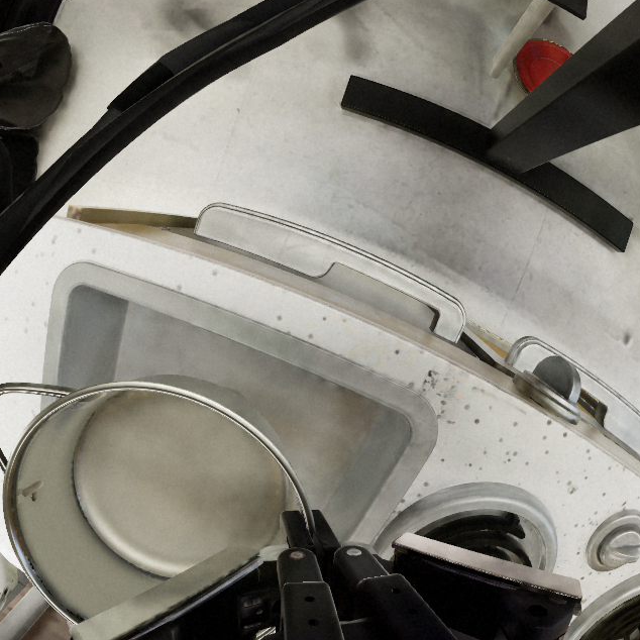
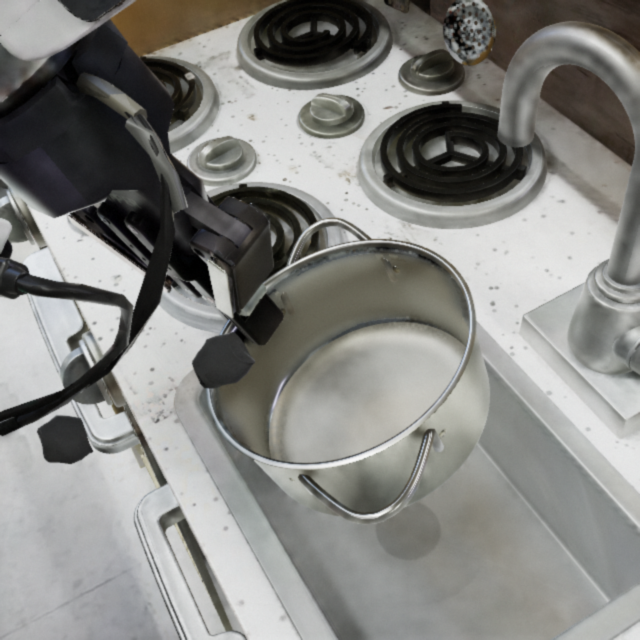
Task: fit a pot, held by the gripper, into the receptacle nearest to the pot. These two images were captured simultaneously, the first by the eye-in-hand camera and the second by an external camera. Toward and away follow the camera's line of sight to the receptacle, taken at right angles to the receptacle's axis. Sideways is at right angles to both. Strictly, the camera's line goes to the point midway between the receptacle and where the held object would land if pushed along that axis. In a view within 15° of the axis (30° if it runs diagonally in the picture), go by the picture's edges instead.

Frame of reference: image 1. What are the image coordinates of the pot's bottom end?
(177, 485)

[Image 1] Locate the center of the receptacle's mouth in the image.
(194, 453)

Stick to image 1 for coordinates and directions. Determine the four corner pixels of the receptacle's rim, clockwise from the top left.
(69, 279), (420, 422), (305, 597), (50, 468)

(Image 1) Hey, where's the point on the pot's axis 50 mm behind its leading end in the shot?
(152, 534)

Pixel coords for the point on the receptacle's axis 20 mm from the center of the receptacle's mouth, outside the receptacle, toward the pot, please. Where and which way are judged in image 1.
(181, 468)

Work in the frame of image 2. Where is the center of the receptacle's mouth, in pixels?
(406, 468)

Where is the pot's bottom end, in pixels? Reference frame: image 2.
(376, 417)

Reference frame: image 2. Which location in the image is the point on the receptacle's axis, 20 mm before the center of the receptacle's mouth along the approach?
(406, 448)

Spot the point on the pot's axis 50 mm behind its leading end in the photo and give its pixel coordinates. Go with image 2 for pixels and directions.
(342, 357)

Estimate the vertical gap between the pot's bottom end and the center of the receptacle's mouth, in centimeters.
4.85 cm

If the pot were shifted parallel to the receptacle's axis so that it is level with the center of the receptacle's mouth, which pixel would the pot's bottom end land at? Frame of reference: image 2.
(380, 468)

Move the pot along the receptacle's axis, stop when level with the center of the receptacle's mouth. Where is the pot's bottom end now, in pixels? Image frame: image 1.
(210, 443)

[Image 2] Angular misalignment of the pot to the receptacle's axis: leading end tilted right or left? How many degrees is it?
Right, 16°

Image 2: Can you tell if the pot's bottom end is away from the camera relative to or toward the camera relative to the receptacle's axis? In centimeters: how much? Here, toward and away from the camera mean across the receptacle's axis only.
Away, 0.10 cm

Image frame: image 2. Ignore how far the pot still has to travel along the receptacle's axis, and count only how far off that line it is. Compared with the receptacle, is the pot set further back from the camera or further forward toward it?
Further back

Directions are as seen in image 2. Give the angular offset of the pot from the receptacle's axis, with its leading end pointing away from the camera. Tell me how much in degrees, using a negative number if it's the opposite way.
-1

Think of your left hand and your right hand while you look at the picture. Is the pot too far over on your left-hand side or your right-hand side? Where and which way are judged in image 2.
It's too far over on the left-hand side.

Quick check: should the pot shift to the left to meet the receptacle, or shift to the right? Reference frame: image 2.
It should shift to the right.
